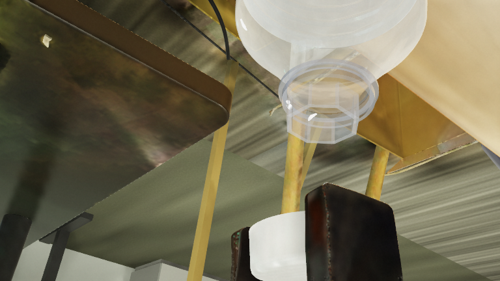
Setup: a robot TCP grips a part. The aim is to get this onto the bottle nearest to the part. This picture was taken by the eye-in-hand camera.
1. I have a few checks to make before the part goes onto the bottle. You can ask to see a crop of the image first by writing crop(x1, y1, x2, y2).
crop(180, 21, 440, 281)
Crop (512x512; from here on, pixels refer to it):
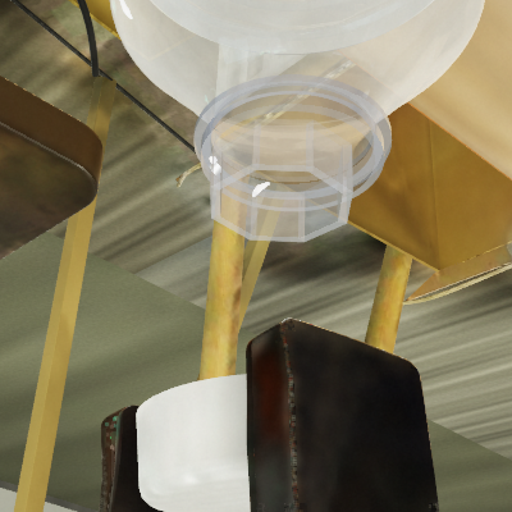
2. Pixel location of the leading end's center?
[237, 407]
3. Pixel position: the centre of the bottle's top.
[280, 205]
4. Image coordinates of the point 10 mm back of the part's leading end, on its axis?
[247, 484]
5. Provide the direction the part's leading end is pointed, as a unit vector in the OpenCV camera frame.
[-0.08, -0.88, 0.46]
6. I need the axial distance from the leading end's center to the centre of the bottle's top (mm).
31.8
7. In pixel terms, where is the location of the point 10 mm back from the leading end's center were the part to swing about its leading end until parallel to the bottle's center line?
[234, 483]
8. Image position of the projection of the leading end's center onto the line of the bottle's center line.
[274, 410]
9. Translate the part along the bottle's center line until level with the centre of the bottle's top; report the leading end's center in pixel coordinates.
[247, 203]
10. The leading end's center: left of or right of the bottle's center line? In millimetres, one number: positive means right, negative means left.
-4.8
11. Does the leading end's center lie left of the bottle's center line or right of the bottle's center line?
Left
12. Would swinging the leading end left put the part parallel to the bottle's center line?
No
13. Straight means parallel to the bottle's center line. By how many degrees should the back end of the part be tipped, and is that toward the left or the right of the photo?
10°, toward the left.
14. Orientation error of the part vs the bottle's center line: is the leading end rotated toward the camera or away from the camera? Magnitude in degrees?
5° toward
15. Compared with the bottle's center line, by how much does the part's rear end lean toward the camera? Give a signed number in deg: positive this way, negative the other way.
-5
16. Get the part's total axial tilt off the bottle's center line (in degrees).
11
